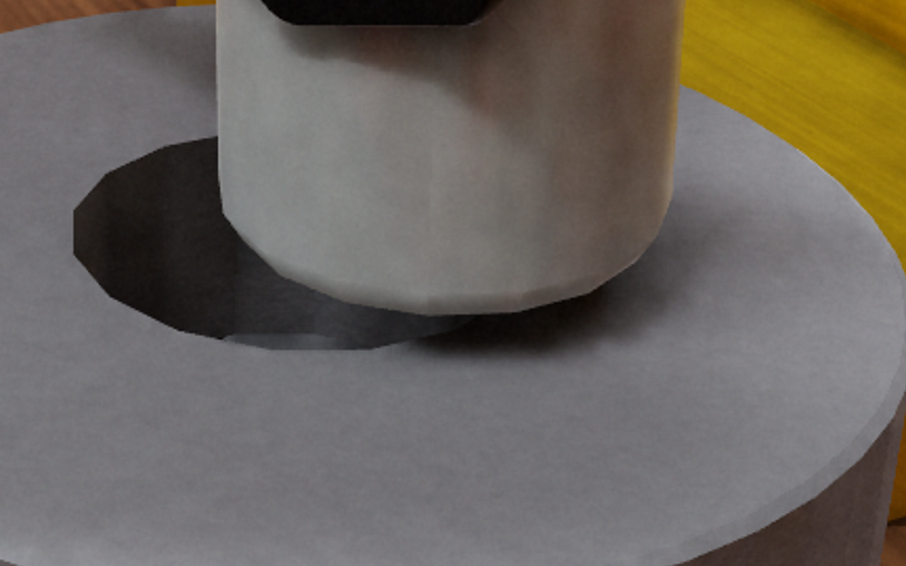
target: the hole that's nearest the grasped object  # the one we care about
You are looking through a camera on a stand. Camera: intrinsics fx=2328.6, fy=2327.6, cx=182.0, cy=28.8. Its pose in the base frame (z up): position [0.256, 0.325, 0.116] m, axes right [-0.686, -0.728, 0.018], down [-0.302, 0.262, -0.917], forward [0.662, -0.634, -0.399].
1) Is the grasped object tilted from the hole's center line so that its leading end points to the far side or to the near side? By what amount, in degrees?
near side, 1°
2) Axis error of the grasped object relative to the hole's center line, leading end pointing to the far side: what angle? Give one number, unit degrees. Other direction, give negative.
-1
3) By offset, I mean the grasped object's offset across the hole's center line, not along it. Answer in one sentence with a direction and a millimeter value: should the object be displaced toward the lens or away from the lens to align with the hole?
It should be displaced 3.4 mm away from the lens.
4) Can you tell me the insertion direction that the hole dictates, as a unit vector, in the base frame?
[0.00, 0.00, -1.00]
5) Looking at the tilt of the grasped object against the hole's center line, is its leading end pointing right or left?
right
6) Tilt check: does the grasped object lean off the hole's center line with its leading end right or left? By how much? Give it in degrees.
right, 2°
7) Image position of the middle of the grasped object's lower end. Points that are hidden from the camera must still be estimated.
(440,218)
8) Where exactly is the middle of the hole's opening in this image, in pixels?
(299,231)
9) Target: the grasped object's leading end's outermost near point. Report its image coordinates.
(441,325)
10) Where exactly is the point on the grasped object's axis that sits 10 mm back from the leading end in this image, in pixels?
(444,84)
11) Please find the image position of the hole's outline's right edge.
(532,245)
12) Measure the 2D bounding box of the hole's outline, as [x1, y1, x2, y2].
[73, 131, 532, 350]
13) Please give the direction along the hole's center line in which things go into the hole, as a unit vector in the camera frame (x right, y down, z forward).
[-0.02, 0.92, 0.40]
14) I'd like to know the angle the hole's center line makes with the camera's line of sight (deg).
62°
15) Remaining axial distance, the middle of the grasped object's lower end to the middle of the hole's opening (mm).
3.5 mm
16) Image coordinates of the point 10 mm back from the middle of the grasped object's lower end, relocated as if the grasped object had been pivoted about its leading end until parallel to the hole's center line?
(450,85)
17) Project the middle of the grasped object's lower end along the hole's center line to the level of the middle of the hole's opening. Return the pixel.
(437,263)
